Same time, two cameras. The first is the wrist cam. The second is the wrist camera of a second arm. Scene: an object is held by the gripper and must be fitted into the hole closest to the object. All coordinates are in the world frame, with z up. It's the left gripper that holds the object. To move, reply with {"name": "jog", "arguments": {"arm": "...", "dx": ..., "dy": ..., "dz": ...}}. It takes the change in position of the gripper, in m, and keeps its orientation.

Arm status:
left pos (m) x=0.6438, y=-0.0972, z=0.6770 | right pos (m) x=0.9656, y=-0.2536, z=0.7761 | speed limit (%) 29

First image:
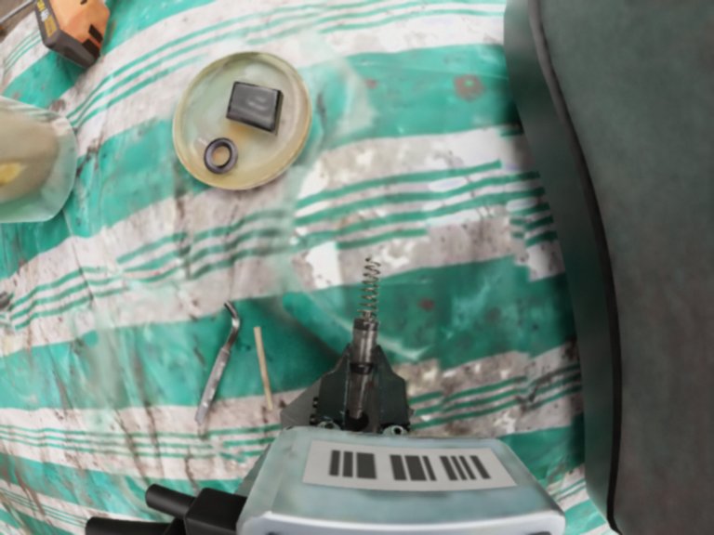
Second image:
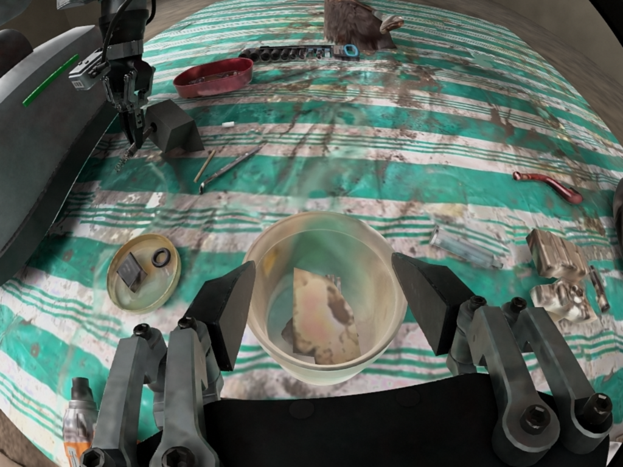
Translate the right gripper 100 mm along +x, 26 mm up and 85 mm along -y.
{"name": "jog", "arguments": {"arm": "right", "dx": 0.1000, "dy": -0.0850, "dz": 0.0260}}
